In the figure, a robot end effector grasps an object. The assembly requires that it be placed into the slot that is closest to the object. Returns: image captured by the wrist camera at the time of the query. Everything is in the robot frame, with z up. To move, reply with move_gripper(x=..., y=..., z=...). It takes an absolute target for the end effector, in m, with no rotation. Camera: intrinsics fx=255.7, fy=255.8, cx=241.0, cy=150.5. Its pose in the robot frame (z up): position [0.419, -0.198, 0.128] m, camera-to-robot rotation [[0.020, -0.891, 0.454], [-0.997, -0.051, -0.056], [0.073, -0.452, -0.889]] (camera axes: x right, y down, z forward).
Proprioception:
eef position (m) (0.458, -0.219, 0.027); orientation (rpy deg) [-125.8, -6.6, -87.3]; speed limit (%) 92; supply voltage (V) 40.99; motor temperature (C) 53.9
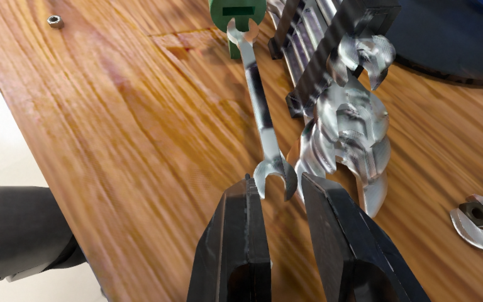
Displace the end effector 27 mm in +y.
move_gripper(x=0.458, y=-0.192, z=0.027)
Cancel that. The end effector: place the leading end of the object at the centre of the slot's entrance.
move_gripper(x=0.466, y=-0.218, z=0.027)
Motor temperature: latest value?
53.9 C
